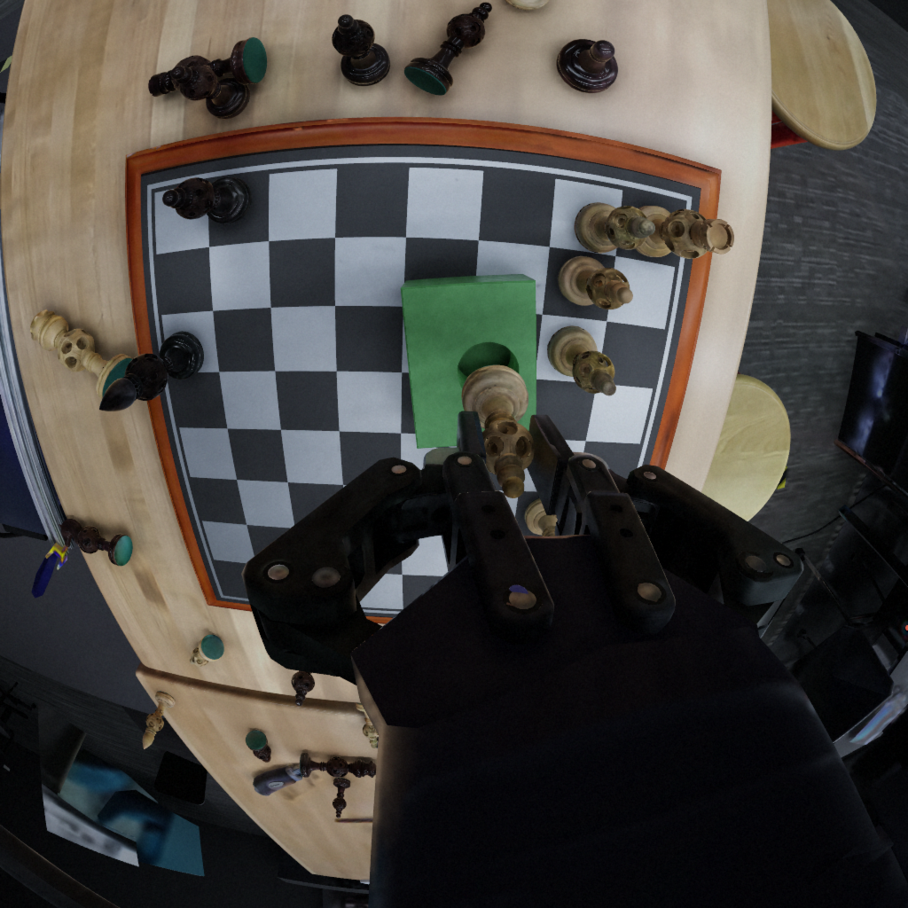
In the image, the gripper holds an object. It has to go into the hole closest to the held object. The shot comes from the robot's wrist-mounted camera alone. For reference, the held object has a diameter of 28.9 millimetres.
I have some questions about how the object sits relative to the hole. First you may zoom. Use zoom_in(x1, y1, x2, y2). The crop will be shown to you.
zoom_in(360, 270, 610, 520)
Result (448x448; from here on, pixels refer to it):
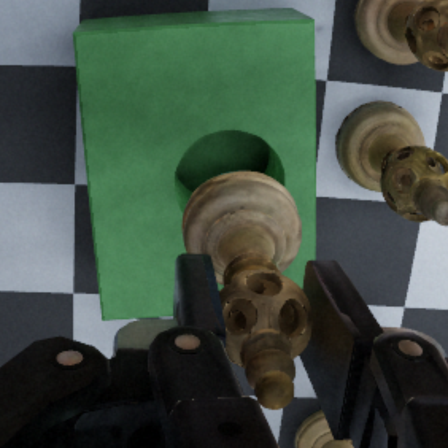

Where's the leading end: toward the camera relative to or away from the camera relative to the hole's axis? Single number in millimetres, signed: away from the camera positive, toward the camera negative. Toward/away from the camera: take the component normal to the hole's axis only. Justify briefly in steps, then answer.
Leading end at (239, 220), hole at (230, 183)
Gap along the axis ≈ 30.7 mm
Pushed straight in, it lands at (228, 183)
Its miss has a component of 0.6 px toward the camera
Scale that way ≈ 3.35 px/mm
Offset = 0.6 / 3.35 = 0.2 mm
So: -0.2

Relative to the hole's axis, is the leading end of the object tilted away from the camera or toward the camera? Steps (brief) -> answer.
Leading end at (239, 220)
50 mm back along its center line: (262, 342)
If it were straight, that would be at (266, 310)
The difference has a component of 31.2 px away from the camera
At about 4.53 px/mm, that's 31.2 / 4.53 = 6.9 mm
Its back end leans asin(6.9 / 50) = 8° that way, so its leading end points toward the camera
So: toward

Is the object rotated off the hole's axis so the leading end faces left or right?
right
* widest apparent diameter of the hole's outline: 111 px
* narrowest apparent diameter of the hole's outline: 105 px
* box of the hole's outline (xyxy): [174, 130, 285, 235]
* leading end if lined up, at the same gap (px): (241, 220)
